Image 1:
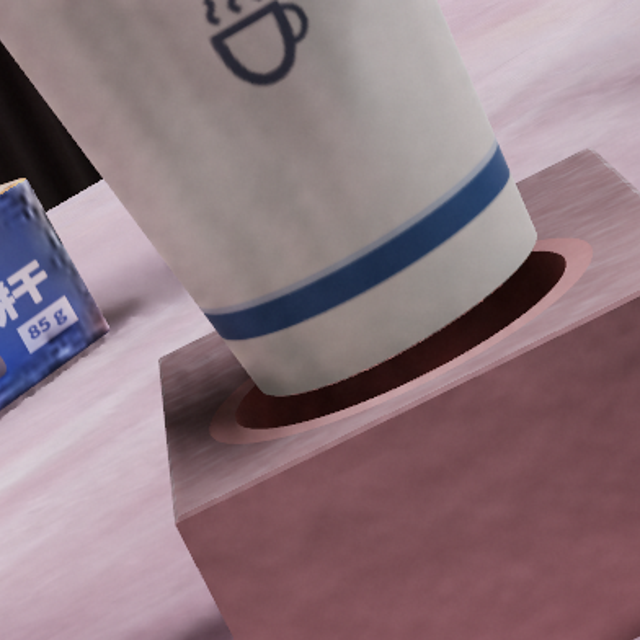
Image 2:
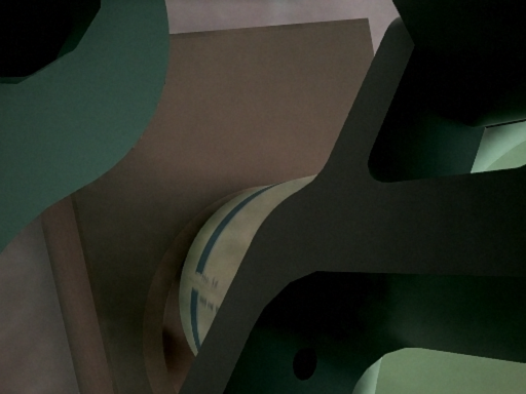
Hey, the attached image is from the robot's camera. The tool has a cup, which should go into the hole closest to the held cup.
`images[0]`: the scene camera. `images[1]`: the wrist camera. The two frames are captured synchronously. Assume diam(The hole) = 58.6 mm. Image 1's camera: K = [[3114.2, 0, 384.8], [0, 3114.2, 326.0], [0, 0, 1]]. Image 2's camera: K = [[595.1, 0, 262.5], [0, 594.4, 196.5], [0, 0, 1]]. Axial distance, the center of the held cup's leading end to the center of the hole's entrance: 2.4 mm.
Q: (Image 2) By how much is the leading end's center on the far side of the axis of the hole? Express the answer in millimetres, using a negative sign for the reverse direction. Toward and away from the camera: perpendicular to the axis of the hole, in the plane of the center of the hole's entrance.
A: -2.7
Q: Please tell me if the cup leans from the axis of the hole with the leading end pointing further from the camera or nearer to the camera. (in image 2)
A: further
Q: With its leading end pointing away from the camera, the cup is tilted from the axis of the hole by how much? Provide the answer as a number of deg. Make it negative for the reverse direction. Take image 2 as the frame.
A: +2.6
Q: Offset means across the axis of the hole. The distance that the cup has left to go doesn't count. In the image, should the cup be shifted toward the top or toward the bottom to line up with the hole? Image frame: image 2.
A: Toward the bottom
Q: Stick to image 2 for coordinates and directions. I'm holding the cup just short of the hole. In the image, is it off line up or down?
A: up
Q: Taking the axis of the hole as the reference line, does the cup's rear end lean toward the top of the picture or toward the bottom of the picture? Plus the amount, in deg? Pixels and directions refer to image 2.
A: 2.8° down
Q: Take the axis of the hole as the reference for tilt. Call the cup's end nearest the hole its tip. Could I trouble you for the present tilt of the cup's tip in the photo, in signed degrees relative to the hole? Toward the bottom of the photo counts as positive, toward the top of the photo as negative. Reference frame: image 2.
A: -2.8°
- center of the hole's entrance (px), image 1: (399,338)
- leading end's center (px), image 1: (397,310)
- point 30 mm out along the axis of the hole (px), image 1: (318,171)
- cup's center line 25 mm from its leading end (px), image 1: (322,178)
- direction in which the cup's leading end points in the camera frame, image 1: [0.48, 0.84, 0.24]
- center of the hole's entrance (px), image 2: (274,321)
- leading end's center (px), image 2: (279,289)
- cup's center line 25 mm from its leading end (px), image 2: (335,309)
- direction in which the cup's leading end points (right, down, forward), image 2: [-0.44, -0.02, 0.90]
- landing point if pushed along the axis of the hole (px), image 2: (274,288)
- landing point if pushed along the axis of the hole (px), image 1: (404,323)
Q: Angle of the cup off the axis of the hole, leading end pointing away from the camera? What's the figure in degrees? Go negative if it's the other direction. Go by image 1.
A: +1.1
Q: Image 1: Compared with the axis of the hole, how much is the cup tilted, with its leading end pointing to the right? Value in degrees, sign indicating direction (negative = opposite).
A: +3.6
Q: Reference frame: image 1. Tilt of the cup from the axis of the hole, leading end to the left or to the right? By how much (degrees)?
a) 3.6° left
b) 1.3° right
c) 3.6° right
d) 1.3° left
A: c
